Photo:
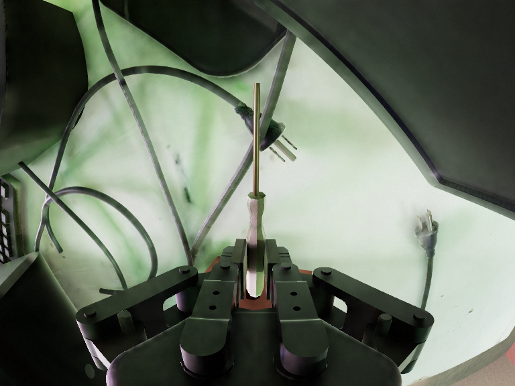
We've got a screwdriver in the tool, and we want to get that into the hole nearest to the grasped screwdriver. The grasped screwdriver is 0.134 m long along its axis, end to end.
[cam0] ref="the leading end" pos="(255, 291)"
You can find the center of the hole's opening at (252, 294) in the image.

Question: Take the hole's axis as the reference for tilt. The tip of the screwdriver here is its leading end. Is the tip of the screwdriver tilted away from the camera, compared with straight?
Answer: Yes
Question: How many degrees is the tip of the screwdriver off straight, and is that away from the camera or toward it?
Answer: 8°, away from the camera
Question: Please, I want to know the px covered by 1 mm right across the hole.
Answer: 1.3
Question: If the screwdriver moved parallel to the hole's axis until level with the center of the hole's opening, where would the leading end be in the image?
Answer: (255, 300)
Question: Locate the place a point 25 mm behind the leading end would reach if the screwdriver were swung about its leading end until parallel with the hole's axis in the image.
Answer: (255, 262)
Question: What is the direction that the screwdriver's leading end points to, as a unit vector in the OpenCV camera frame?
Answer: [-0.01, 0.90, 0.43]
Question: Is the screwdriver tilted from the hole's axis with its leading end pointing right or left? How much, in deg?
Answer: 0°
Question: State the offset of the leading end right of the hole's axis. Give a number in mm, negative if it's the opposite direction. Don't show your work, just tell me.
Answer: 1.9
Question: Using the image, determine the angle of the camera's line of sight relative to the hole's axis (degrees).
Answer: 49°
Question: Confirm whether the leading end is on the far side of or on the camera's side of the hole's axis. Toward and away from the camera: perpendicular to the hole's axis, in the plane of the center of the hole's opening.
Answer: camera's side
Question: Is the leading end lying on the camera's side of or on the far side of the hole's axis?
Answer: camera's side
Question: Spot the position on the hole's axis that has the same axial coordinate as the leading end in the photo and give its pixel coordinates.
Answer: (252, 285)
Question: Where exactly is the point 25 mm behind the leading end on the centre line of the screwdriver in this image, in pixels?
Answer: (255, 265)
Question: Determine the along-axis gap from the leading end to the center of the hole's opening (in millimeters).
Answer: 8.3 mm
